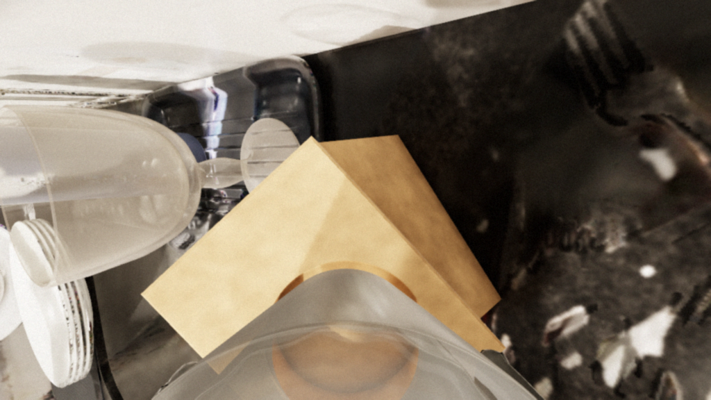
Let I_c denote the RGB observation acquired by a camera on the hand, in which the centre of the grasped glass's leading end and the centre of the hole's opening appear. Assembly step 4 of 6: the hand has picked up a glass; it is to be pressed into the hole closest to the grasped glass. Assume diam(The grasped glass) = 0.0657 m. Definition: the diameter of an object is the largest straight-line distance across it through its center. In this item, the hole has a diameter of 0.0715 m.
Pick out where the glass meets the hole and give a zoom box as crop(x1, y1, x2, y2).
crop(160, 70, 490, 400)
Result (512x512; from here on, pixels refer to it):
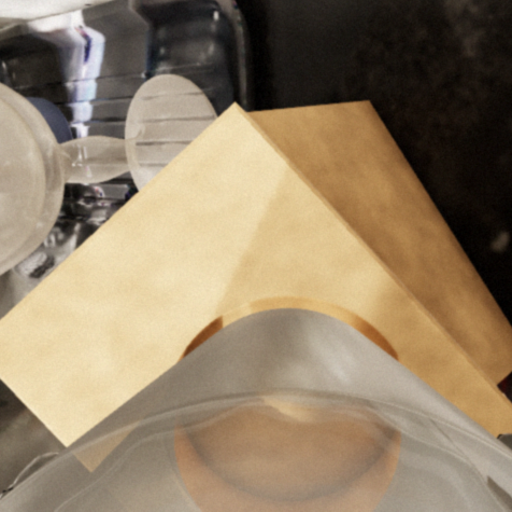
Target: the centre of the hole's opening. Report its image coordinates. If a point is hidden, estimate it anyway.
[289, 421]
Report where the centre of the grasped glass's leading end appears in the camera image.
[287, 430]
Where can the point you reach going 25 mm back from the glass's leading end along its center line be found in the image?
[287, 452]
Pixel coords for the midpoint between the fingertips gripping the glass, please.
[284, 473]
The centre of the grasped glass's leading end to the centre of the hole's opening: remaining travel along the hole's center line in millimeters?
6.1 mm
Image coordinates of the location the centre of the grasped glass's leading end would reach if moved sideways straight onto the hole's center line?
[289, 430]
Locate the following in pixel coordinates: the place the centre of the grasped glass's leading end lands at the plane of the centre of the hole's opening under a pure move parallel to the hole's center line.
[288, 421]
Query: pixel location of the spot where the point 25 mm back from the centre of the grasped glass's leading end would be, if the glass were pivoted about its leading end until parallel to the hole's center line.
[286, 472]
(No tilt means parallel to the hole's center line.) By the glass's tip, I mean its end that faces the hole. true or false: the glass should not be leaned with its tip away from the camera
true
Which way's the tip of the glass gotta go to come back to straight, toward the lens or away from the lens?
Toward
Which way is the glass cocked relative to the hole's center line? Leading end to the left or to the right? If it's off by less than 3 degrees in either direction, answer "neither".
neither
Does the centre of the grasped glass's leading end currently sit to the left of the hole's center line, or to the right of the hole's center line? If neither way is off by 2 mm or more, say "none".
none
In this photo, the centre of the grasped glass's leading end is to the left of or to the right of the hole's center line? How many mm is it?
0.4 mm left
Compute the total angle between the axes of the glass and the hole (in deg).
10.9
